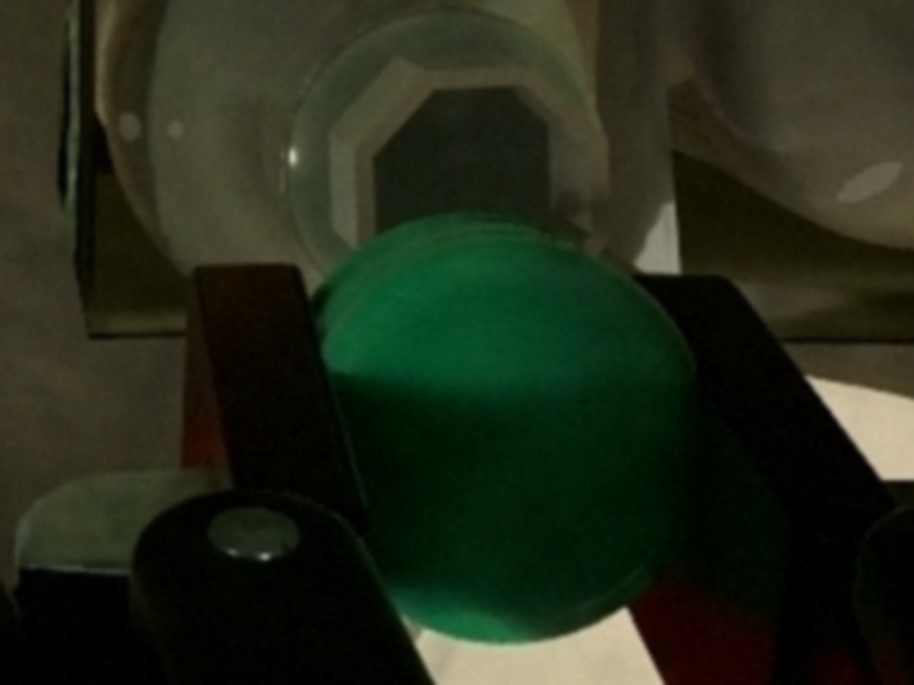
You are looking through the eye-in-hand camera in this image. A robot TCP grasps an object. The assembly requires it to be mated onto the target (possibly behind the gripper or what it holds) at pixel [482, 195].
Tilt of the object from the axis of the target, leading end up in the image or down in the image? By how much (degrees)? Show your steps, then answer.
Leading end at x=465, y=398
10 mm back along its center line: x=492, y=427
If it were straight, that would be at x=497, y=433
The difference has a component of 6.4 px up in the image
At about 15.38 px/mm, that's 6.4 / 15.38 = 0.4 mm
Its back end leans asin(0.4 / 10) = 2° that way, so its leading end points down in the image
Answer: Down, 2 deg

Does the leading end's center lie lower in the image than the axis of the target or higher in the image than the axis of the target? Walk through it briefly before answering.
Leading end at x=465, y=398, target at x=482, y=195
Gap along the axis ≈ 16.8 mm
Pushed straight on, it lands at x=418, y=347
Its miss has a component of 151.0 px down in the image
Scale that way ≈ 13.24 px/mm
Offset = 151.0 / 13.24 = 11.4 mm
Answer: Lower

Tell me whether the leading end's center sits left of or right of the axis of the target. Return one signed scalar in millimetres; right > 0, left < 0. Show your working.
Leading end at x=465, y=398, target at x=482, y=195
Gap along the axis ≈ 16.8 mm
Pushed straight on, it lands at x=418, y=347
Its miss has a component of 61.9 px left
Scale that way ≈ 13.29 px/mm
Offset = 61.9 / 13.29 = 4.7 mm
Answer: -4.7

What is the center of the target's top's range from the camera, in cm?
18.3 cm

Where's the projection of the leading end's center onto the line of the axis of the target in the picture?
x=536, y=231

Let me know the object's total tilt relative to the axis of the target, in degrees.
3 deg
